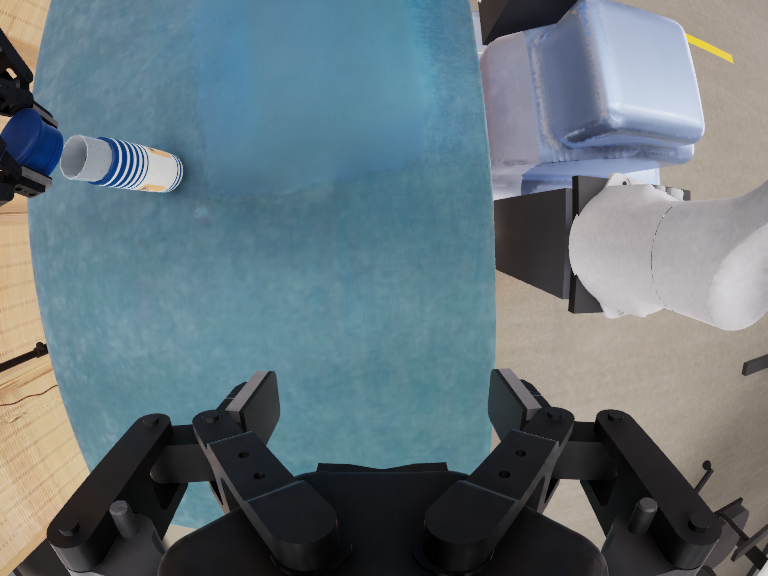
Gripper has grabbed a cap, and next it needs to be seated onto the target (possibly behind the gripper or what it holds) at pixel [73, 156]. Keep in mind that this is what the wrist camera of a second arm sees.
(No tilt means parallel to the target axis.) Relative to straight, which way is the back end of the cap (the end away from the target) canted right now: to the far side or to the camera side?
Camera side
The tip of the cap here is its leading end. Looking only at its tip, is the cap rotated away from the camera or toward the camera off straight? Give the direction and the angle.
Away from the camera, 6°
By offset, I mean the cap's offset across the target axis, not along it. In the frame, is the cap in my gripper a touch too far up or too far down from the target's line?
down
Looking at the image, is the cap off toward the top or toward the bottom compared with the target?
It's off toward the bottom of the image.
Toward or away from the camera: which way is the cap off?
Toward the camera
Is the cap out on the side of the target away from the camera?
No
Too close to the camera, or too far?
Too close.
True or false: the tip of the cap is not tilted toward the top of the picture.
True
